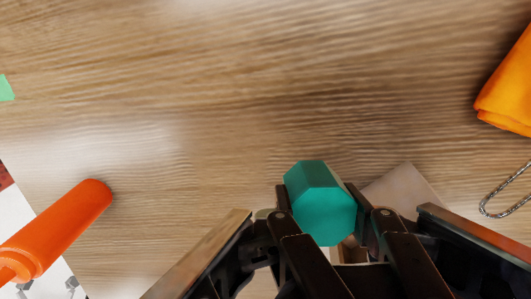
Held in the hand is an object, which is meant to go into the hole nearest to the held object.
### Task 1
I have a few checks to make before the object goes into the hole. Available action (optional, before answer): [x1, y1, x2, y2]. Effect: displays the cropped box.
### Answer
[240, 89, 450, 299]
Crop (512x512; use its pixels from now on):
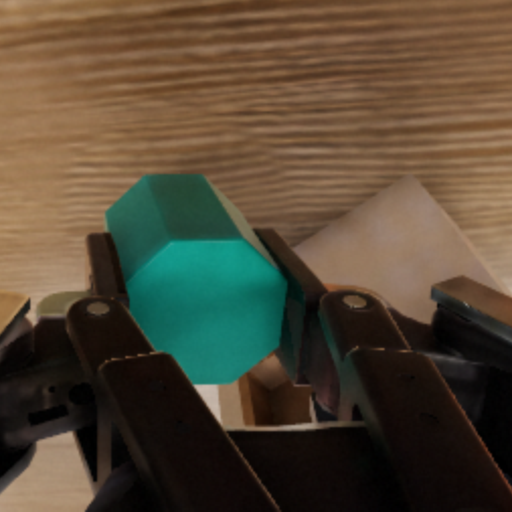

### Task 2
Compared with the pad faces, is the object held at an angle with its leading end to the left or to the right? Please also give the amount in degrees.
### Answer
45° right

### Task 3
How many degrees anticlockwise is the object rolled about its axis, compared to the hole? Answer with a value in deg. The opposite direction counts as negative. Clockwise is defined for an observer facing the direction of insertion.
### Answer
11

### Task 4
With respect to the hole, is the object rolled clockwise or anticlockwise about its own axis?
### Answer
Anticlockwise

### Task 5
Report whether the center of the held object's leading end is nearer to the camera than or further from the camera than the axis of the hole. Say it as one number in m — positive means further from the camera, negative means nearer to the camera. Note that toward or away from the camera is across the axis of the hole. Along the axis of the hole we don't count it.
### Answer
0.0024

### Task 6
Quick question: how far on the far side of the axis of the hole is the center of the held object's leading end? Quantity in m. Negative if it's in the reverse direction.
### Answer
0.0024

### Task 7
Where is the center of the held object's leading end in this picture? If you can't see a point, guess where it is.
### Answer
[233, 315]

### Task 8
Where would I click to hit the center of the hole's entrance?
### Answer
[317, 396]

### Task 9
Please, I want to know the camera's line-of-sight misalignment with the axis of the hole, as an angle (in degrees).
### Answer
49

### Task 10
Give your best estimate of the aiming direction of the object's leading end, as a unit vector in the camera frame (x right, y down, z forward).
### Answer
[0.71, 0.66, 0.23]

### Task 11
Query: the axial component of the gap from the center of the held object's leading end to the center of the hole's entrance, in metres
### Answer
0.0330

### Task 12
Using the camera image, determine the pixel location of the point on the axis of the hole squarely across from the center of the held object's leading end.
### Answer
[236, 319]

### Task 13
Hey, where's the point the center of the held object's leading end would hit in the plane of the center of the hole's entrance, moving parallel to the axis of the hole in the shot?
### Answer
[312, 391]

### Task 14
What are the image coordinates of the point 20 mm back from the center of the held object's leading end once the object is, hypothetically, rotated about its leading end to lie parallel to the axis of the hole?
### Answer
[181, 265]
